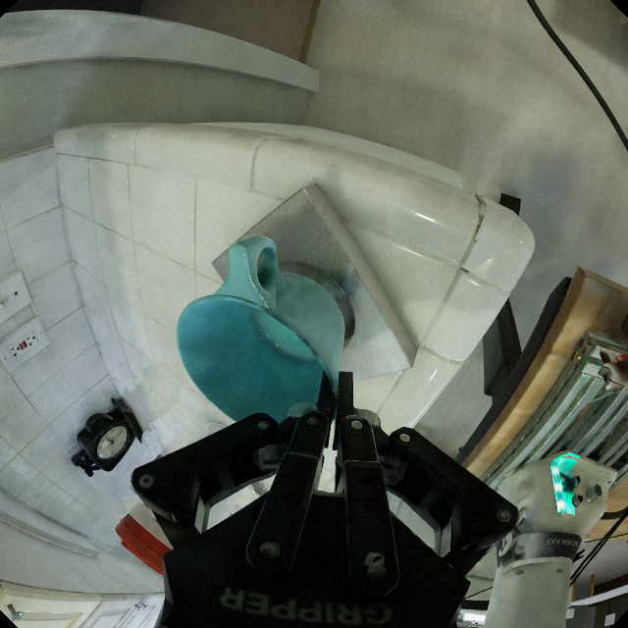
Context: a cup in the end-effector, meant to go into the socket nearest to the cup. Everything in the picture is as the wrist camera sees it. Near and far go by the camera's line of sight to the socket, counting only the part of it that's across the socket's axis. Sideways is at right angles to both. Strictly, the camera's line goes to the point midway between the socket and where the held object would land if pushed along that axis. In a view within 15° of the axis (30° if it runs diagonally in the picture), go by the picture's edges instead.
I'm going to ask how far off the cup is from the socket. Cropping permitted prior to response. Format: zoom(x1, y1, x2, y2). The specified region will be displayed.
zoom(220, 180, 450, 410)
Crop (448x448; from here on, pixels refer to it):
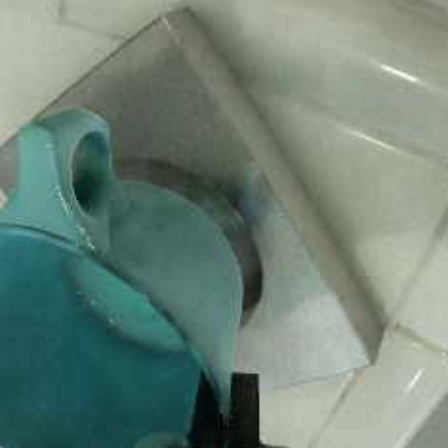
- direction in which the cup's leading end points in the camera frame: [0.36, -0.51, 0.78]

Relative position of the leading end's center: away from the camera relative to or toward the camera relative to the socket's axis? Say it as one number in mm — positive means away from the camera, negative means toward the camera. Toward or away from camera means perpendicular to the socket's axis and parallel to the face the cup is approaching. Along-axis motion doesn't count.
-3.4

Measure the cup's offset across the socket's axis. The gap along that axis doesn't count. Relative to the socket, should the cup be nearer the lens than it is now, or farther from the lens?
Farther
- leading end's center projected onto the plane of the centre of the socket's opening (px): (165, 251)
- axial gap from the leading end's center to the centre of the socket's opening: 12.3 mm

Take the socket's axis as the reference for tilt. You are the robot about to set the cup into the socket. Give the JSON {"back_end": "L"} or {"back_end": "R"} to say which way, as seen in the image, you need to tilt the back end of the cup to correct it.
{"back_end": "L"}

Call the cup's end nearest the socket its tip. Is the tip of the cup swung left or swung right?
It's swung left.
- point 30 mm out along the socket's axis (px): (120, 301)
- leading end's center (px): (149, 268)
